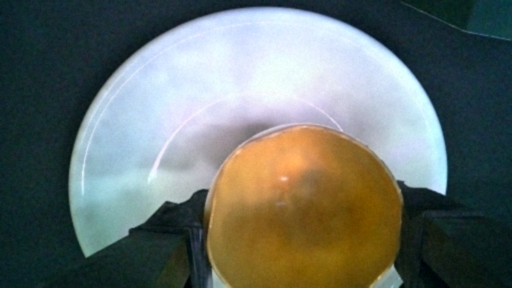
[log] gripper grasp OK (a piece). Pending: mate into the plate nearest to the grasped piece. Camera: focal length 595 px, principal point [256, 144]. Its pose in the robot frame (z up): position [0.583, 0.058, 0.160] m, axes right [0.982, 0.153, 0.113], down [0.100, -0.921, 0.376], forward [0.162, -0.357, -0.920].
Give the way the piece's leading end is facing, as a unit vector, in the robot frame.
[0.02, -0.18, -0.98]
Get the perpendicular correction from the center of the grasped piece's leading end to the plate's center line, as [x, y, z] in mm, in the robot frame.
[-5.1, -3.9, 0.0]
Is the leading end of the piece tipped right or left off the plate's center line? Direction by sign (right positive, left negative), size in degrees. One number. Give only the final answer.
-3
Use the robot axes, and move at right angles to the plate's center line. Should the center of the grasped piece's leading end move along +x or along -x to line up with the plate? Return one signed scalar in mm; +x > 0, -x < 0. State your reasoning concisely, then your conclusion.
Move right ≈ -6.3 mm, along [0.91, 0.42, 0.00]
Move farther from the camera ≈ 1.4 mm, along [0.42, -0.91, 0.00]
x: -6.3 × 0.91 + 1.4 × 0.42 = -5.1 mm
Answer: -5.1
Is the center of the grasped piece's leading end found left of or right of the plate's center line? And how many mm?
6.3 mm right
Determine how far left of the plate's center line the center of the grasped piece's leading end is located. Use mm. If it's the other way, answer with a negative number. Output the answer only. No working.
-6.3
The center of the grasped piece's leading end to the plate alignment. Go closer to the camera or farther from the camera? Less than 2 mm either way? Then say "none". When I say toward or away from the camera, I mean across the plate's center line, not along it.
none
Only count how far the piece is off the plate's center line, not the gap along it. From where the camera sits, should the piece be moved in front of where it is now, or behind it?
behind
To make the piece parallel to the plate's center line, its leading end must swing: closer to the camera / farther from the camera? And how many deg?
10 degrees closer
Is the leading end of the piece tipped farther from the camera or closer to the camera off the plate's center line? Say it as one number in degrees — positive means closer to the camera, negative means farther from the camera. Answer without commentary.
-10
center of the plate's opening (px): [261, 200]
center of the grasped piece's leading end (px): [283, 189]
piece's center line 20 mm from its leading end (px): [297, 213]
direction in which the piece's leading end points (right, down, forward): [-0.12, -0.20, 0.97]
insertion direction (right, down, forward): [-0.11, -0.38, 0.92]
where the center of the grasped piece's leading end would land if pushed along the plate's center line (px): [283, 188]
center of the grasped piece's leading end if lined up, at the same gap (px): [262, 201]
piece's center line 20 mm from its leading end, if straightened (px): [297, 228]
